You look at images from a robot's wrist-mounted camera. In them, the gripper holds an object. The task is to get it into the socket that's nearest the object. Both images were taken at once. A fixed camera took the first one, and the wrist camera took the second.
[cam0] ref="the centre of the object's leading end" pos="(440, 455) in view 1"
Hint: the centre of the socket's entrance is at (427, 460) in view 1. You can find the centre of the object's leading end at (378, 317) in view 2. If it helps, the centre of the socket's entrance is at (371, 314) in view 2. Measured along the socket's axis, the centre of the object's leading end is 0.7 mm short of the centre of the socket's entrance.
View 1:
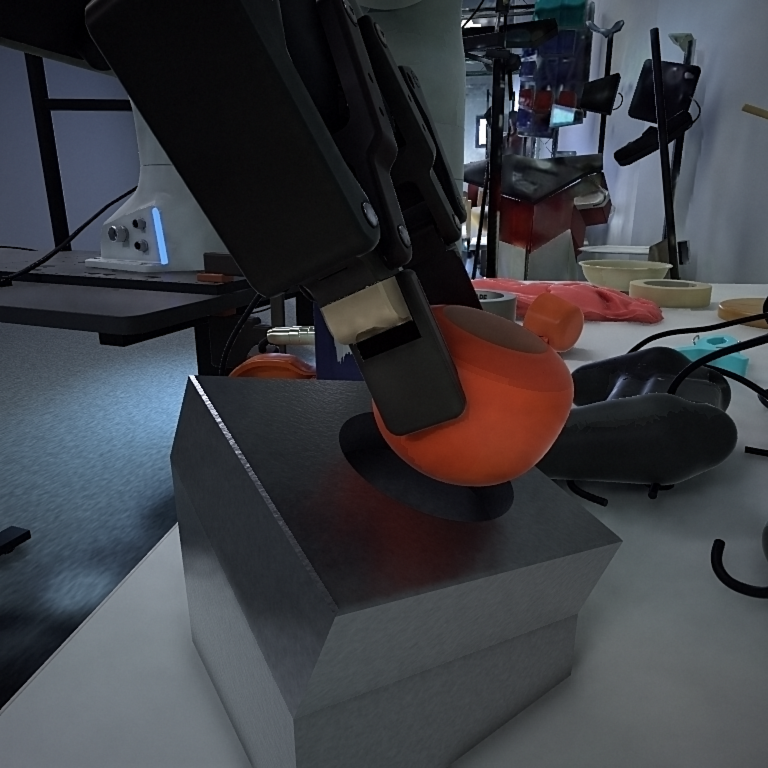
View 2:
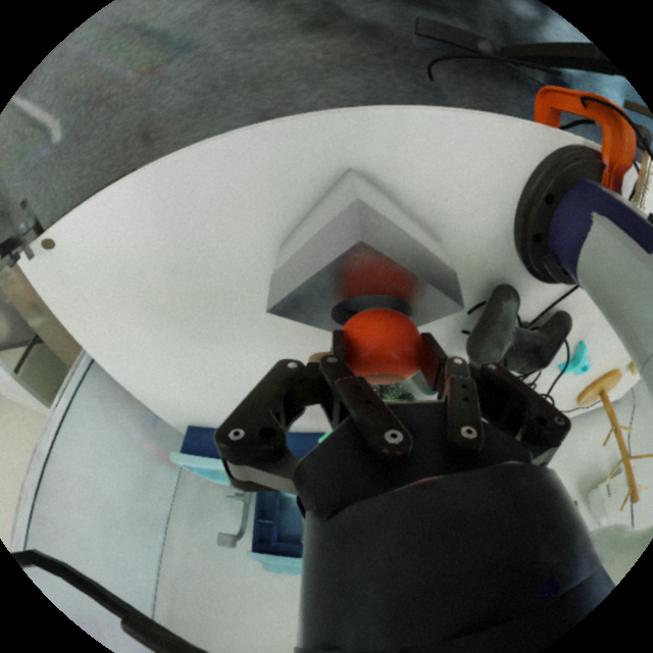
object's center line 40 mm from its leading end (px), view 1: (488, 339)
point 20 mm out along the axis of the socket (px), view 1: (451, 403)
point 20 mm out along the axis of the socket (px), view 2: (373, 342)
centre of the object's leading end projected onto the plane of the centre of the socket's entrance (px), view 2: (378, 316)
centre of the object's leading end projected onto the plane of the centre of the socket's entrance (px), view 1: (440, 457)
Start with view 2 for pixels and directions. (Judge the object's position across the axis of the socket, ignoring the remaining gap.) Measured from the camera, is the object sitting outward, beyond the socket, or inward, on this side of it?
Outward
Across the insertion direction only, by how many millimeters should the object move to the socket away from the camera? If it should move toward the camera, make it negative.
-4.0 mm
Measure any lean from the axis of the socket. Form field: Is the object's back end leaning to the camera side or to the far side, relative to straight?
The back end leans 2° to the camera side.
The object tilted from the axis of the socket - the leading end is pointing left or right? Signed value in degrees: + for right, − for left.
1
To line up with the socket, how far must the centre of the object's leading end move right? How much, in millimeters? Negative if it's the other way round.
-4.7
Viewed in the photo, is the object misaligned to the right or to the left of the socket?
Right
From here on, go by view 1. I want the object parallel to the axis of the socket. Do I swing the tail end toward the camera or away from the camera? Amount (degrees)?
away, 1 degree
